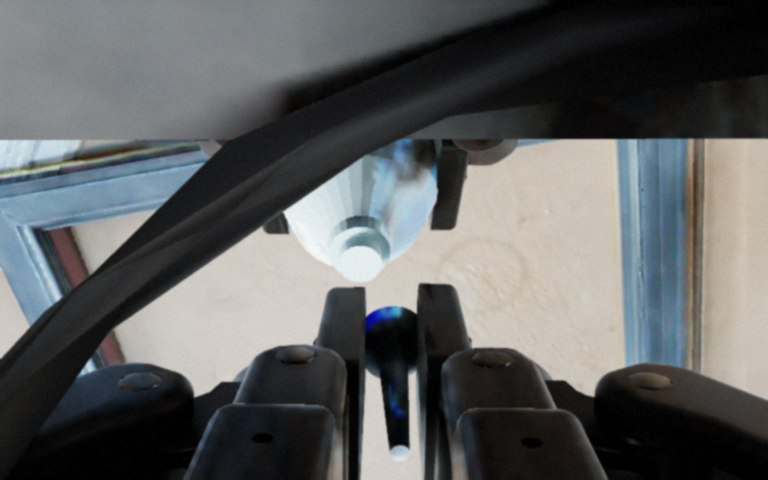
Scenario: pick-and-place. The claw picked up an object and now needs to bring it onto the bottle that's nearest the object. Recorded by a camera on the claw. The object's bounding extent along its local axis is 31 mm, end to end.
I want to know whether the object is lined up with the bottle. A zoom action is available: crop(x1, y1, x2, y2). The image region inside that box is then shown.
crop(170, 80, 570, 480)
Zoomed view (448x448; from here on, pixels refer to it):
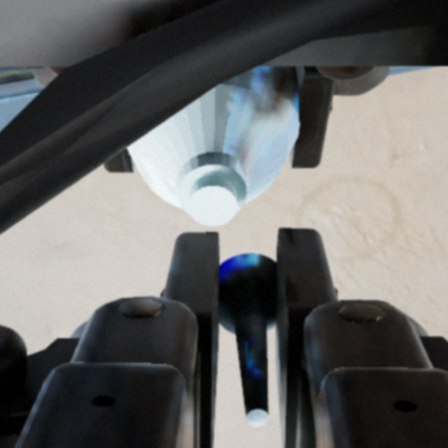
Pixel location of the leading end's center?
(248, 287)
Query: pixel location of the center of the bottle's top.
(212, 206)
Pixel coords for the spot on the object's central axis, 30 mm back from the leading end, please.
(258, 414)
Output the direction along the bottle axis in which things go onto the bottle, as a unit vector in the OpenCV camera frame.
[-0.03, -0.52, 0.85]
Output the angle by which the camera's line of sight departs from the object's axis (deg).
34°
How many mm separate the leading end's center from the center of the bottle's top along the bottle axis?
27.2 mm
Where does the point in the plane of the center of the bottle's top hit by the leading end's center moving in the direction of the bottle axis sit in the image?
(241, 196)
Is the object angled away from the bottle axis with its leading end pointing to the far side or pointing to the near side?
far side
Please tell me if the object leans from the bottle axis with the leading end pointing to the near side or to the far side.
far side
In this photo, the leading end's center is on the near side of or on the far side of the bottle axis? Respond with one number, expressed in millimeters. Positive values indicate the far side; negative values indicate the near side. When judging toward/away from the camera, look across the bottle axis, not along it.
-1.8
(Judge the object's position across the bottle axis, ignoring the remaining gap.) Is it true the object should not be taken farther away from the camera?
No
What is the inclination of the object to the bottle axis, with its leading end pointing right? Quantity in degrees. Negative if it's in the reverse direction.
0
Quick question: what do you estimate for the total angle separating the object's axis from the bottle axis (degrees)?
4°
